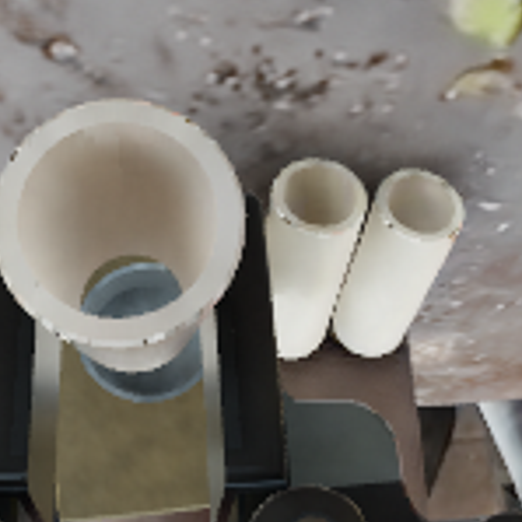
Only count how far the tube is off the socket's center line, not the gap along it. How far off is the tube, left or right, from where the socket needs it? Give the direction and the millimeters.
2.3 mm left
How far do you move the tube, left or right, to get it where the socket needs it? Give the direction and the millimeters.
2.3 mm right
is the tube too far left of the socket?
yes
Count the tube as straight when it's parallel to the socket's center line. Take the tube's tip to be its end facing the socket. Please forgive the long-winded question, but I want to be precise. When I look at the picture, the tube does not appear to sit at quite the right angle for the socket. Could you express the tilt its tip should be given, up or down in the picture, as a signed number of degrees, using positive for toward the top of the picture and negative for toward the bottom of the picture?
-7°
